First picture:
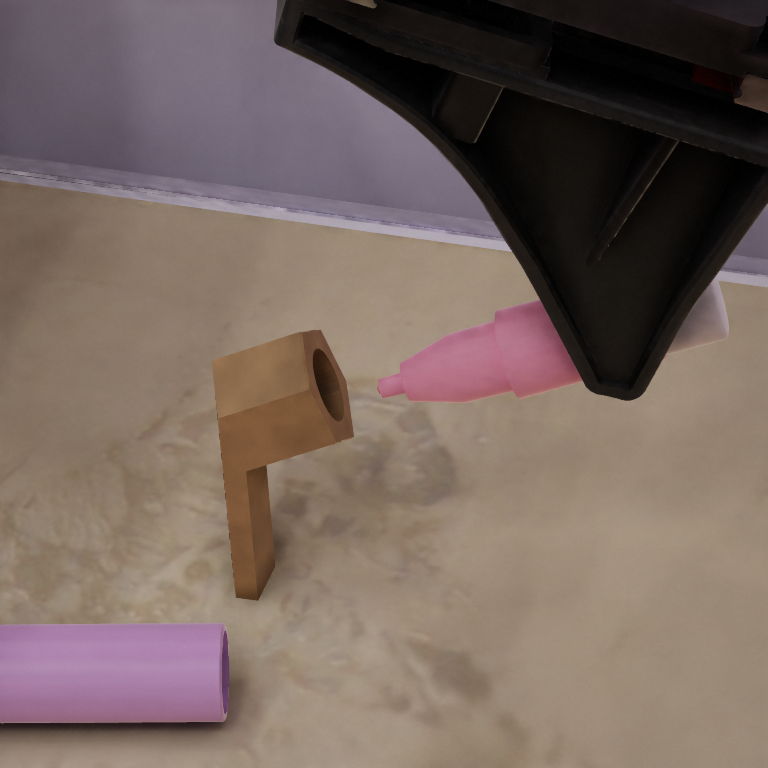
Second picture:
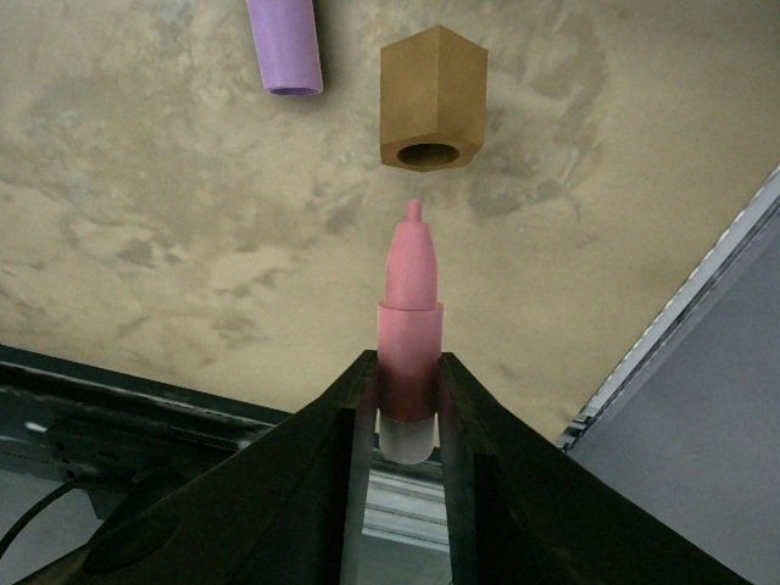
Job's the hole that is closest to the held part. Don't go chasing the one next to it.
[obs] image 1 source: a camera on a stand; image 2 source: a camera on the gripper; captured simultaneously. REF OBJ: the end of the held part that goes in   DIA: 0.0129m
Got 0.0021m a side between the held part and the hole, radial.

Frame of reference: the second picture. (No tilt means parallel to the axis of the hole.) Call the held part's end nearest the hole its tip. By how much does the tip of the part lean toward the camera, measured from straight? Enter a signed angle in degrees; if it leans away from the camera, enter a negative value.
3°

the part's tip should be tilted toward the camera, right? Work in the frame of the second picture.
no

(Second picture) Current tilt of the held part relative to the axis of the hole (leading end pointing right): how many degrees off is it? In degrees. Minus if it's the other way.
+1

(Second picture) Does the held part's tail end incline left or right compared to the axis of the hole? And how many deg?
1° left

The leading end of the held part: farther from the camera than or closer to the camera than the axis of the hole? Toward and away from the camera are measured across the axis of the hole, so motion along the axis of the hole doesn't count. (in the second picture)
Farther

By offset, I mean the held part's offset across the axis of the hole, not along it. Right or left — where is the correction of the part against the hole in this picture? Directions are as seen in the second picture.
Right
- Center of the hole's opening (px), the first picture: (328, 385)
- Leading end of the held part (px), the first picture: (377, 389)
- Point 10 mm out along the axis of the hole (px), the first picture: (369, 372)
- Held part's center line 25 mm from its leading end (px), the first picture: (483, 361)
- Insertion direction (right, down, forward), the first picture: [-0.92, 0.29, 0.26]
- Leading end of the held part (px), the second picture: (414, 198)
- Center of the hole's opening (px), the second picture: (427, 156)
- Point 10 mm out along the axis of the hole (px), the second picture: (426, 193)
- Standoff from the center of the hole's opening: 0.011 m
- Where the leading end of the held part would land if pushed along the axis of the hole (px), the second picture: (414, 159)
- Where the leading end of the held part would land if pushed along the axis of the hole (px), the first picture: (332, 404)

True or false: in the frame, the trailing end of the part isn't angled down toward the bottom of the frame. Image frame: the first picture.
False

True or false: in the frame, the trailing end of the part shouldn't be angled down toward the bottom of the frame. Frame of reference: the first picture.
True
